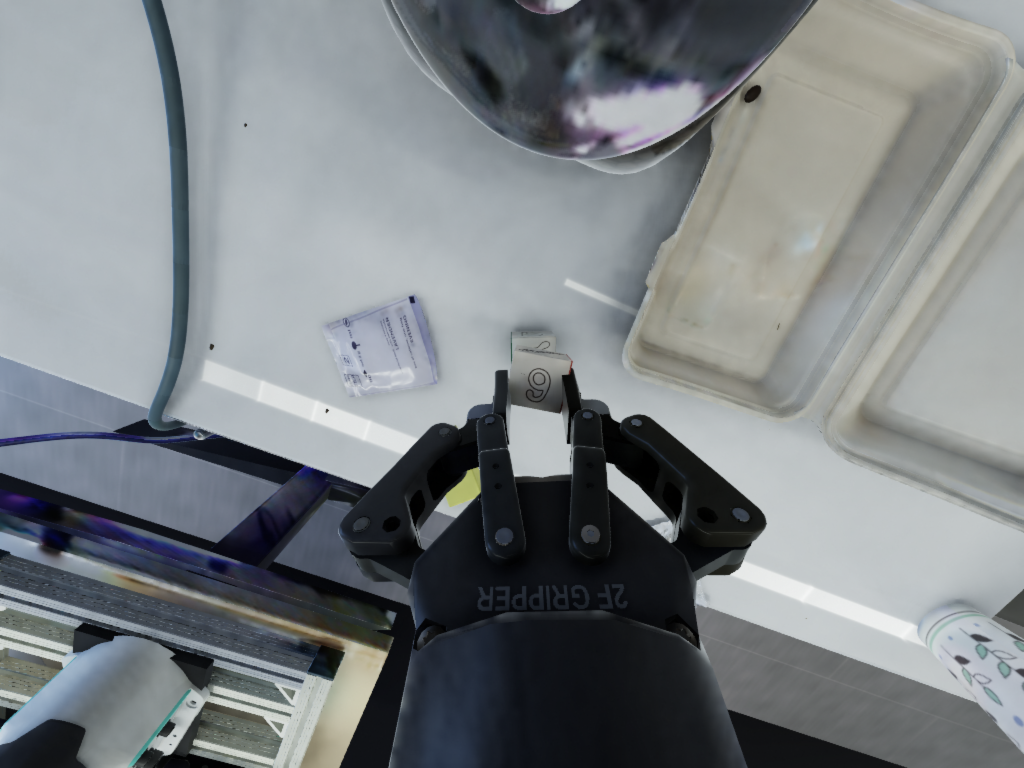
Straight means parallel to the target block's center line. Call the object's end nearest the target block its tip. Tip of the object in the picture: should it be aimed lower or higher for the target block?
higher
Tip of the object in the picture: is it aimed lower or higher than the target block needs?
lower
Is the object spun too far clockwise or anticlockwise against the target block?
clockwise
